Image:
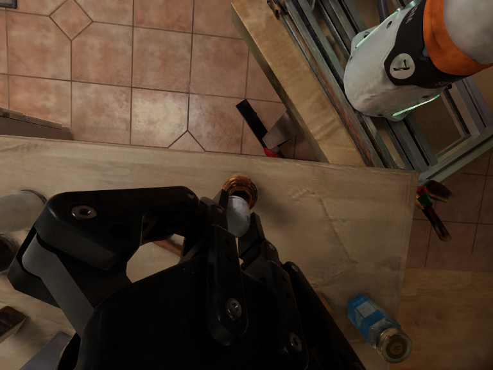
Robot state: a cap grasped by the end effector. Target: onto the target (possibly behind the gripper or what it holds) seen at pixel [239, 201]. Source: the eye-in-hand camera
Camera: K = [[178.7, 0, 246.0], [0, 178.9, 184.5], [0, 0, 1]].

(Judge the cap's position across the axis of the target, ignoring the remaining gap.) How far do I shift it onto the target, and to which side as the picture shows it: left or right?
6.2 mm to the right
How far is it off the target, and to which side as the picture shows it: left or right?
6.2 mm to the left
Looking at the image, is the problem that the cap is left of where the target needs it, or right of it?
It's left of it.
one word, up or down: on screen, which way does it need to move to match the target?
up
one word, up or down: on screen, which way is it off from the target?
down
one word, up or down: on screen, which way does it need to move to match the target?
up
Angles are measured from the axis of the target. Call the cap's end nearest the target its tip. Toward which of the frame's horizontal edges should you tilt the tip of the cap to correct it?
Toward the bottom edge
